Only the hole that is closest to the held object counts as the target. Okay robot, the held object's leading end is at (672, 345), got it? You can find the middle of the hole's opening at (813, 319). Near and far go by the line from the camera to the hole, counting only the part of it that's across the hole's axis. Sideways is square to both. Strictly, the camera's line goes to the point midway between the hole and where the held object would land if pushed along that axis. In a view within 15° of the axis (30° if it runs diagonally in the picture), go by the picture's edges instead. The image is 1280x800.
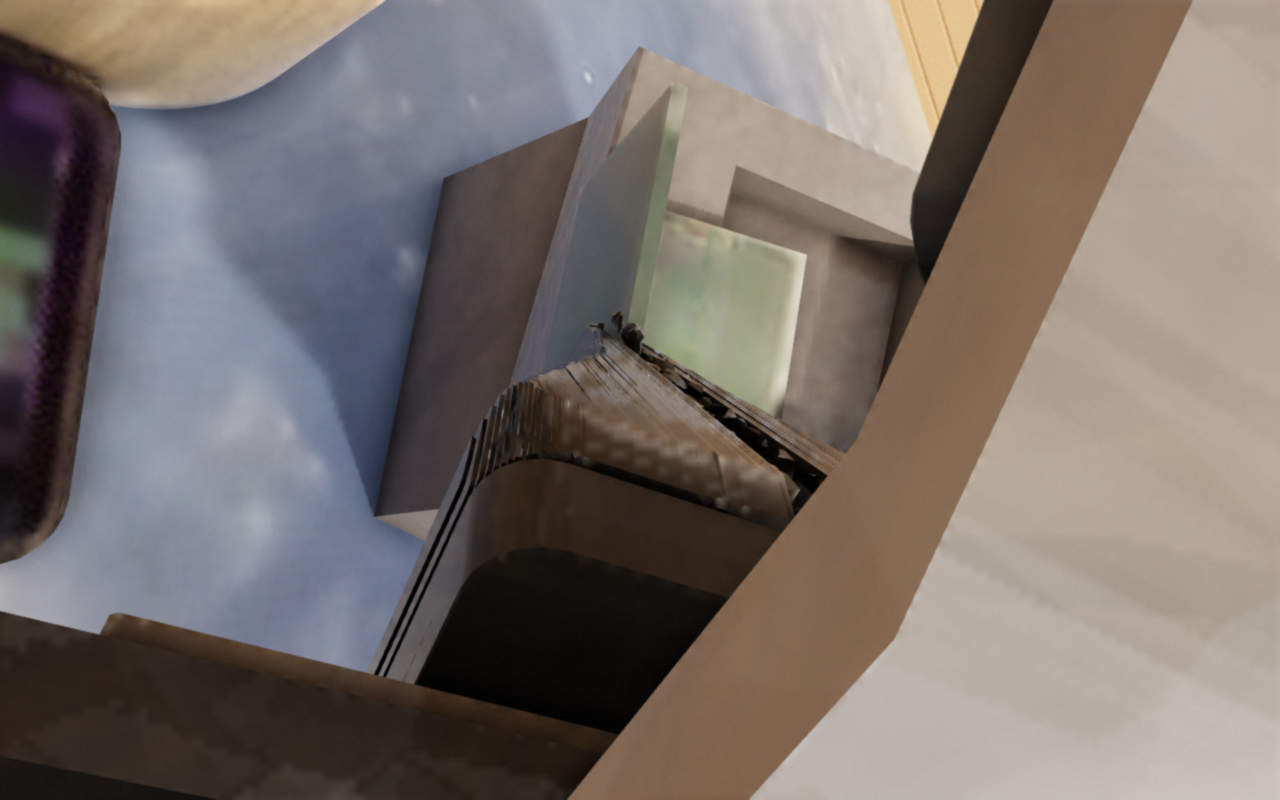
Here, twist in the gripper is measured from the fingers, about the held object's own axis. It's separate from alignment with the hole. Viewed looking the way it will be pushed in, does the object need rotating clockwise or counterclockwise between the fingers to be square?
clockwise
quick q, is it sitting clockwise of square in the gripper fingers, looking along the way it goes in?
no
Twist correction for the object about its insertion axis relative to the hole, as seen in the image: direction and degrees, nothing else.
clockwise 5°
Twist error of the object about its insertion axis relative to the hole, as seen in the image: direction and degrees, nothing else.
counterclockwise 5°
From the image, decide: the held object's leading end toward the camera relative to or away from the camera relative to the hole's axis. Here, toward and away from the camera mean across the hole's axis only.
Toward
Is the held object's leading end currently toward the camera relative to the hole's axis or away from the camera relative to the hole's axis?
Toward
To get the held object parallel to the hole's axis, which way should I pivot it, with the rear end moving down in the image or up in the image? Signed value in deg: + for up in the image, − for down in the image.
1
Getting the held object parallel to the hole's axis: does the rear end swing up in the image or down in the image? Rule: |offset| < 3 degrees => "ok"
ok
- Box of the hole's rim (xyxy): [676, 165, 934, 473]
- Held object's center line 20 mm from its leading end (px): (720, 322)
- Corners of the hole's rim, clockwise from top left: (736, 165), (934, 249), (890, 473), (676, 400)
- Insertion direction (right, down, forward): [-0.34, 0.15, 0.93]
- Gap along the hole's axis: 1.4 mm
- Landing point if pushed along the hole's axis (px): (669, 347)
